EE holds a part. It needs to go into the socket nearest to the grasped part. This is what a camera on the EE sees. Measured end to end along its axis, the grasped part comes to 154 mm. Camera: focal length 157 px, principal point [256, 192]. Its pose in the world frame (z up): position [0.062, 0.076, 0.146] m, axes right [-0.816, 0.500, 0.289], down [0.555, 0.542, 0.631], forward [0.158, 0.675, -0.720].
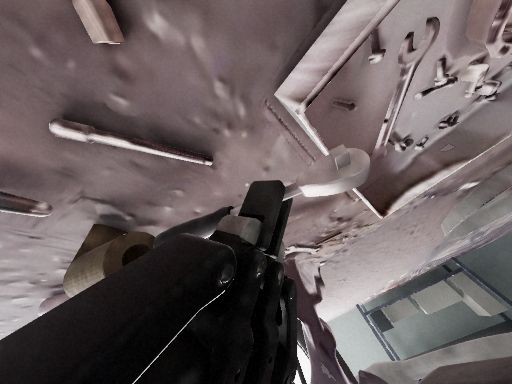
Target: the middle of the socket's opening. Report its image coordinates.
[138, 258]

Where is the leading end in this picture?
[158, 245]

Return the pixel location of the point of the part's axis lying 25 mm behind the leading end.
[180, 236]

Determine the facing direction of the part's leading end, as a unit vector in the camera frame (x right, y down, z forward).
[-0.86, 0.38, 0.34]

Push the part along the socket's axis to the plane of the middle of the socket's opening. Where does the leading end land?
[146, 250]

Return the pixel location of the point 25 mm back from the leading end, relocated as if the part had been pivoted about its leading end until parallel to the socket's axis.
[180, 236]

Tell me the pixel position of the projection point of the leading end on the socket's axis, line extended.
[150, 253]

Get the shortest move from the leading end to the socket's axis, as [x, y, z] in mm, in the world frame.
[2.0, -4.1, 7.5]

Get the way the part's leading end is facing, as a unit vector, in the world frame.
[0.97, 0.01, -0.25]

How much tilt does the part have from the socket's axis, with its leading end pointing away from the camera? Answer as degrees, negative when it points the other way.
+0.4

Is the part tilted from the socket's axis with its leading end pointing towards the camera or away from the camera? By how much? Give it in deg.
0.4 degrees away

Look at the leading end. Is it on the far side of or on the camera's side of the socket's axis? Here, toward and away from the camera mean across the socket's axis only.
Far side

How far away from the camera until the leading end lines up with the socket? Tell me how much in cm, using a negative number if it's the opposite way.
-0.80

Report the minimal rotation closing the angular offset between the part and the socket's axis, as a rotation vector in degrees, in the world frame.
[0, 0, -1]

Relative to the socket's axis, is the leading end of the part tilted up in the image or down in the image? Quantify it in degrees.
0.5 degrees down

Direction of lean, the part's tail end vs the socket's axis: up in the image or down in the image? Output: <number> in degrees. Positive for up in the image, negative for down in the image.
+0.5

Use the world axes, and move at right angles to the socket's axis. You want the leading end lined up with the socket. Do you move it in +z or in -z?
+z
